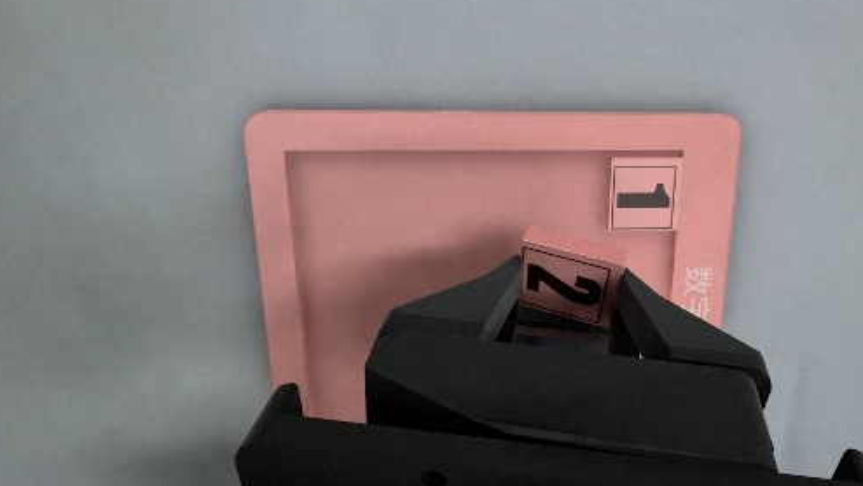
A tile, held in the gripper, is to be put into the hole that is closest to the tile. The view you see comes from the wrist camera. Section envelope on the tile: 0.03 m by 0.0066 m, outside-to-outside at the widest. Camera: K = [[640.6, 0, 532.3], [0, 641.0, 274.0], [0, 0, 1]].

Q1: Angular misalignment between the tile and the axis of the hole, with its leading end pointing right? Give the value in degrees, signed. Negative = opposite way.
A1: 1

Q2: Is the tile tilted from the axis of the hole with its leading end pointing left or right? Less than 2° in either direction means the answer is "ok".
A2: ok

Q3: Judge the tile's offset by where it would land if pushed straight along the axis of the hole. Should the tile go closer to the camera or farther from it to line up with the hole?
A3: Farther

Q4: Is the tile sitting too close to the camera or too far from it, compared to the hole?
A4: Too close

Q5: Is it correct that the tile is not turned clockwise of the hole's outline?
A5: No

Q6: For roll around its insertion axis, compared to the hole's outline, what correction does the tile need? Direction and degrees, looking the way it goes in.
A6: Counterclockwise 11°

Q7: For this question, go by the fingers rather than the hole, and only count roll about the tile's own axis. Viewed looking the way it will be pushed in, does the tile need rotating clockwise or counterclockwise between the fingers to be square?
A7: counterclockwise
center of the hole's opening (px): (562, 316)
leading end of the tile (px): (565, 308)
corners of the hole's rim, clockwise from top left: (512, 296), (615, 308), (614, 336), (508, 323)
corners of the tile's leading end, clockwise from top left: (523, 289), (613, 313), (608, 329), (517, 304)
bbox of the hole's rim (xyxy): [508, 296, 615, 336]
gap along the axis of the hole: 6.8 mm
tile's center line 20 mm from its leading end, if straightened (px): (572, 267)
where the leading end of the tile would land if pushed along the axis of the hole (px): (563, 321)
